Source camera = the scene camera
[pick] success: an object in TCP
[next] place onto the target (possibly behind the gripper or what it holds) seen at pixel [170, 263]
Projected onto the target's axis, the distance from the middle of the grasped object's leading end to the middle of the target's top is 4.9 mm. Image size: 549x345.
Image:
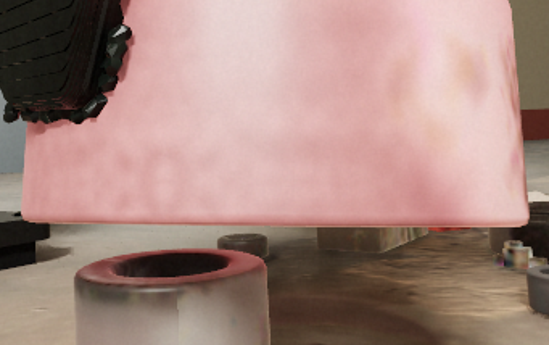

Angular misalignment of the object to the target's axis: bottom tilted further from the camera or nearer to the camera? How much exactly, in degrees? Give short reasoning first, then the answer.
If it were straight, the object would be seen about 83° from end-on
It's seen about 90° from end-on
Its rear end leans 90 - 83 = 7° further from the camera, so its bottom points nearer to the camera
=> nearer, 7°
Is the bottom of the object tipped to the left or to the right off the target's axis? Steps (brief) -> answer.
Bottom at (266, 223)
20 mm back along its center line: (265, 92)
If it were straight, that would be at (258, 90)
The difference has a component of 7.4 px to the right
At about 6.52 px/mm, that's 7.4 / 6.52 = 1.1 mm
Its rear end leans asin(1.1 / 20) = 3° that way, so its bottom points to the left
=> left
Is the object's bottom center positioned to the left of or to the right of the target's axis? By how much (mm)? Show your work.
Bottom at (266, 223), target at (170, 263)
Gap along the axis ≈ 4.9 mm
Pushed straight on, it lands at (268, 257)
Its miss has a component of 97.4 px to the right
Scale that way ≈ 6.79 px/mm
Offset = 97.4 / 6.79 = 14.3 mm
=> right, 14.3 mm
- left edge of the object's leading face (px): (31, 221)
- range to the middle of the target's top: 9.2 cm
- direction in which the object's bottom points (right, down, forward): [-0.01, 0.98, -0.19]
